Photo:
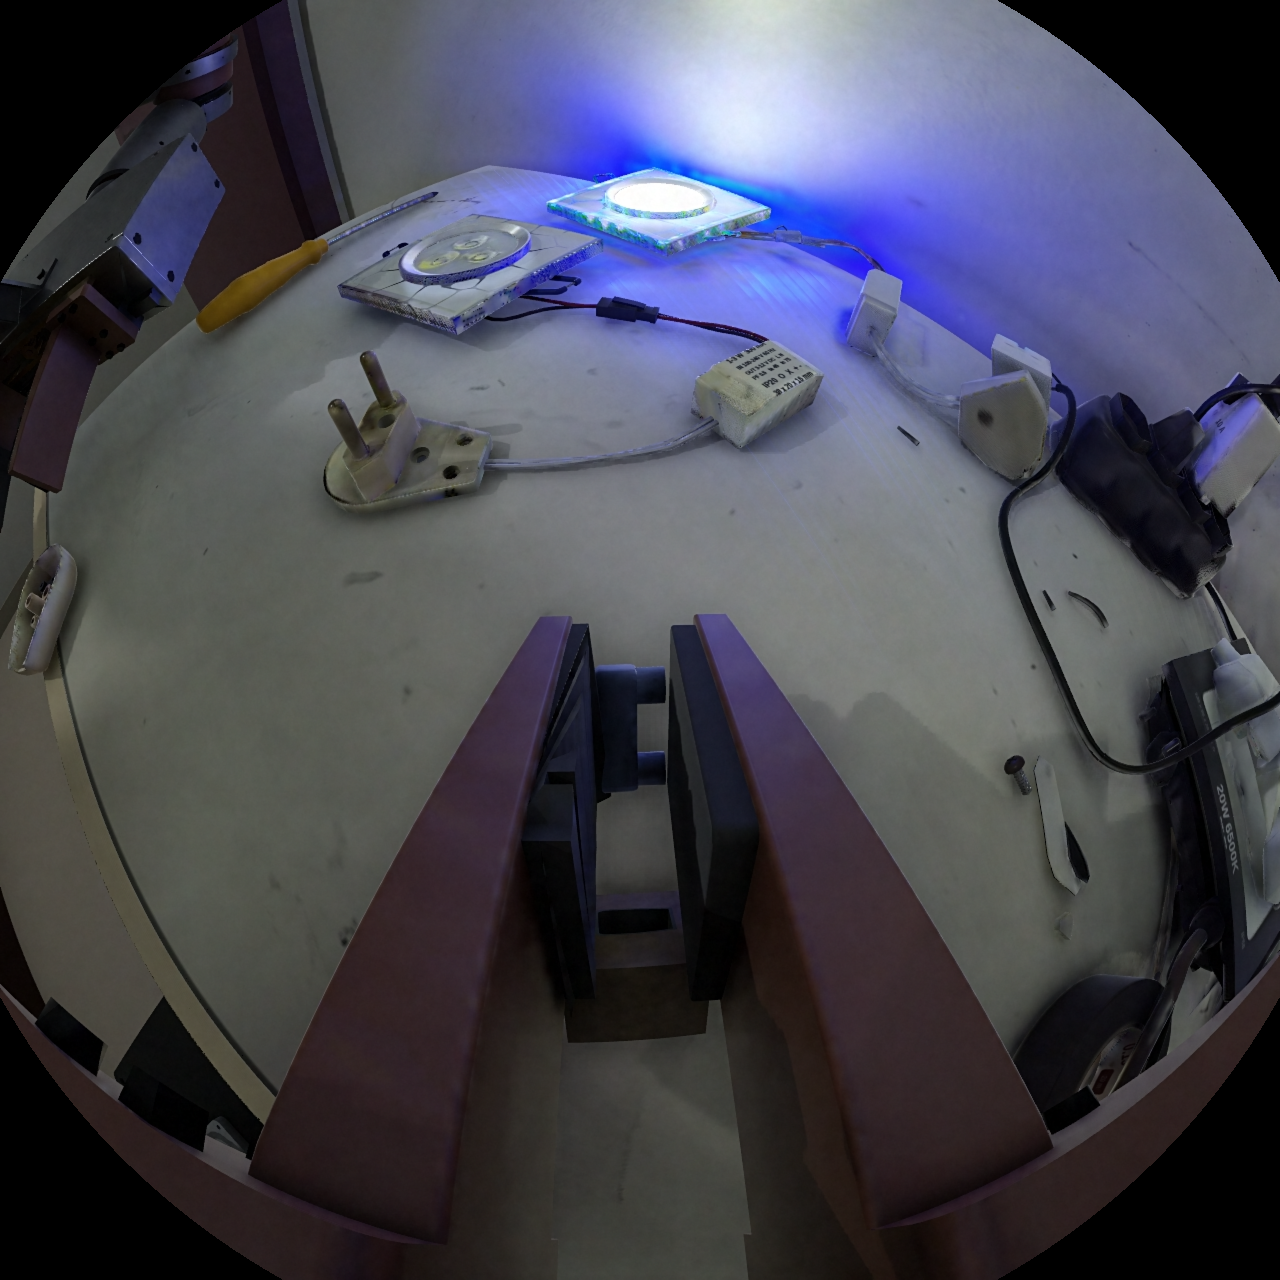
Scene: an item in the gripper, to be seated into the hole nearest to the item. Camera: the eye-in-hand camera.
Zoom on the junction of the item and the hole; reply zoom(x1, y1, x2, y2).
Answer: zoom(460, 620, 840, 1000)
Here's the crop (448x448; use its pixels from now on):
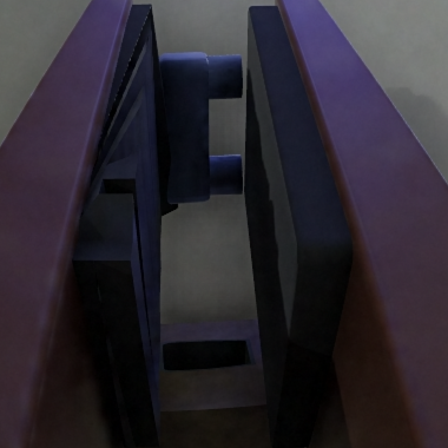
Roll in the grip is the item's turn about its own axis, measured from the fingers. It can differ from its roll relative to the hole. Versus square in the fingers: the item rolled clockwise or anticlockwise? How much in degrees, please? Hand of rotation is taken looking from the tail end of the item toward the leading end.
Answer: 3 deg anticlockwise
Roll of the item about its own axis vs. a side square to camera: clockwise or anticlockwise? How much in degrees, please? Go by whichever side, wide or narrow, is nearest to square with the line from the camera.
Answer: 3 deg anticlockwise
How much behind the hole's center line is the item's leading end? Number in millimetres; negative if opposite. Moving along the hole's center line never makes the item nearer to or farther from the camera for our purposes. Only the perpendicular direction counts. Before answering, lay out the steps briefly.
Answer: Leading end at [202, 197], hole at [205, 354]
Gap along the axis ≈ 18.1 mm
Pushed straight in, it lands at [203, 319]
Its miss has a component of 35.4 px away from the viewer
Scale that way ≈ 4.29 px/mm
Offset = 35.4 / 4.29 = 8.3 mm
So: 8.3
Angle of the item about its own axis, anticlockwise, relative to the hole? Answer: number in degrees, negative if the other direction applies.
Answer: -2
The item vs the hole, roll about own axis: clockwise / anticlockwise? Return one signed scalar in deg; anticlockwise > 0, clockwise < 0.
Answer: -2
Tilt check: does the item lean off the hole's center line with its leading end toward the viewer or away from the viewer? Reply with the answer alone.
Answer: Away
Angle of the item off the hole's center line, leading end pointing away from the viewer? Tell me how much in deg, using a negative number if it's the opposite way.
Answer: 7
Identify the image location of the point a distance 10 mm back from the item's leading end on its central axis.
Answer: [200, 122]
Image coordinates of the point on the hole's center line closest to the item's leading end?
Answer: [204, 224]
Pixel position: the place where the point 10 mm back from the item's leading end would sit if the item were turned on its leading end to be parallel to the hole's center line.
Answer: [201, 119]
